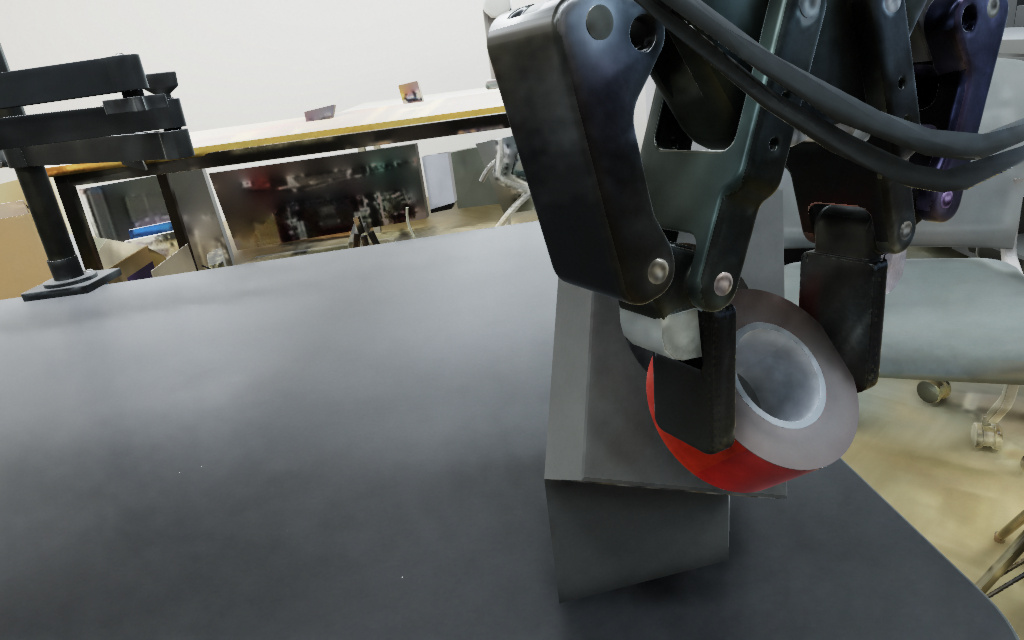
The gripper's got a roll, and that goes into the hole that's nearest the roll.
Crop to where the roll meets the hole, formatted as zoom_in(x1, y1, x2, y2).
zoom_in(410, 50, 1000, 640)
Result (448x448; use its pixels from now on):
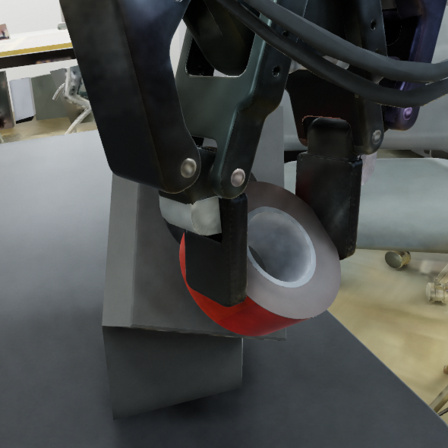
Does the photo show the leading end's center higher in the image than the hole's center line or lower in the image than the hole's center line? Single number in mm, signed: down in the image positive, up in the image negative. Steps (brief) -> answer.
Leading end at [238, 269], hole at [213, 202]
Gap along the axis ≈ 24.5 mm
Pushed straight in, it lands at [205, 274]
Its miss has a component of 66.9 px down in the image
Scale that way ≈ 2.29 px/mm
Offset = 66.9 / 2.29 = 29.2 mm
=> +29.2
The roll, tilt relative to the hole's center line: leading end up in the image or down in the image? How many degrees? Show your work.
Leading end at [238, 269]
20 mm back along its center line: [271, 250]
If it were straight, that would be at [271, 264]
The difference has a component of 13.8 px up in the image
At about 2.89 px/mm, that's 13.8 / 2.89 = 4.8 mm
Its back end leans asin(4.8 / 20) = 14° that way, so its leading end points down in the image
=> down, 14 degrees
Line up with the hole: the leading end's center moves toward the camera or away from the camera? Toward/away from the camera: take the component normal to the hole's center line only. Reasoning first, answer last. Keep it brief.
Leading end at [238, 269], hole at [213, 202]
Gap along the axis ≈ 24.5 mm
Pushed straight in, it lands at [205, 274]
Its miss has a component of 29.1 px toward the camera
Scale that way ≈ 1.96 px/mm
Offset = 29.1 / 1.96 = 14.8 mm
=> away
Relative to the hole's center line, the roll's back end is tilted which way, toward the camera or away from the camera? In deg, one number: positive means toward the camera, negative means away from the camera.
-6
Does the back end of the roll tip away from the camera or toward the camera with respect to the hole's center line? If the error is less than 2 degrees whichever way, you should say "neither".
away
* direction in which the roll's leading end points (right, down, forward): [-0.32, 0.45, 0.84]
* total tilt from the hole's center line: 15 degrees
